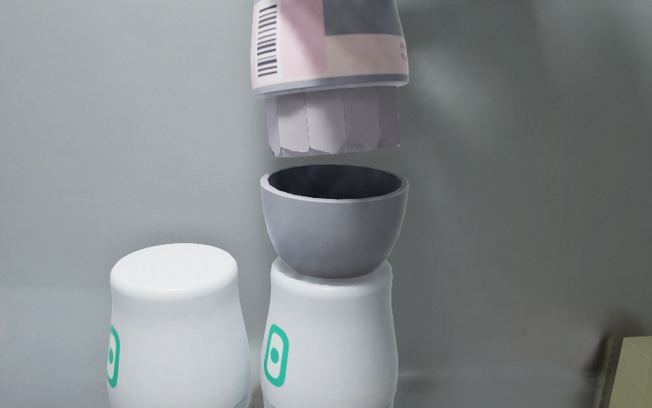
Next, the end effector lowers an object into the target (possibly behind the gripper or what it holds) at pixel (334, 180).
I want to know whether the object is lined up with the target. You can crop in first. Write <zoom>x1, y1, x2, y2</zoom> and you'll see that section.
<zoom>200, 20, 470, 290</zoom>
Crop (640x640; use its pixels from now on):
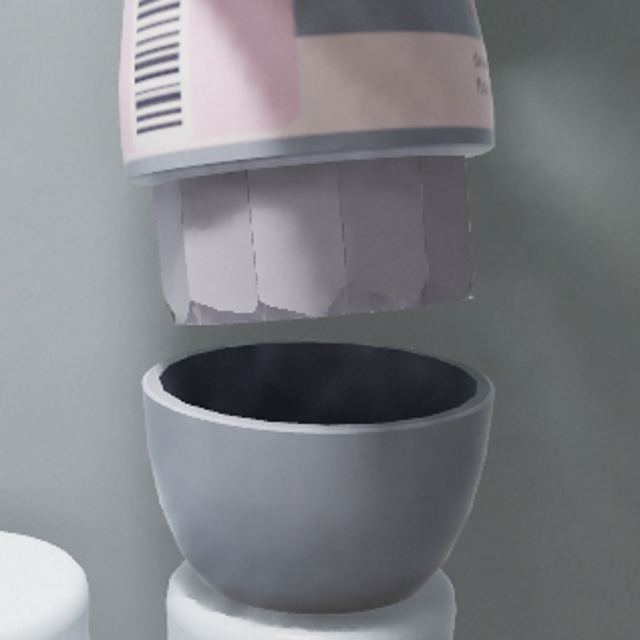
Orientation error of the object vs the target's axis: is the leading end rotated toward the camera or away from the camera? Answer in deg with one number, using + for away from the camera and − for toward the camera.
-10
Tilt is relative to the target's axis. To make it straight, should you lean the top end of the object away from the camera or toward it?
toward
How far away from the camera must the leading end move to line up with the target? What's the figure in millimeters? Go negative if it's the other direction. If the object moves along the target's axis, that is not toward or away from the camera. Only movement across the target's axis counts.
-0.1
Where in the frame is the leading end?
(321, 309)
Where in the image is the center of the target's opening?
(318, 379)
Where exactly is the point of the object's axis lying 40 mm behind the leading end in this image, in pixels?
(298, 36)
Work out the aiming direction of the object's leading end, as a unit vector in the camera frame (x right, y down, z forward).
[0.09, 0.99, 0.13]
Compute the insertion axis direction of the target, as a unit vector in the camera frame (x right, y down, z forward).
[-0.02, 0.96, 0.29]
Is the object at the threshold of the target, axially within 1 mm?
No
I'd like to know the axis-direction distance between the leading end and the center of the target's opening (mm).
10.8 mm
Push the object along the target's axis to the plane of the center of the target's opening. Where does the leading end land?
(320, 379)
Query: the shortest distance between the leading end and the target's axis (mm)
0.3 mm
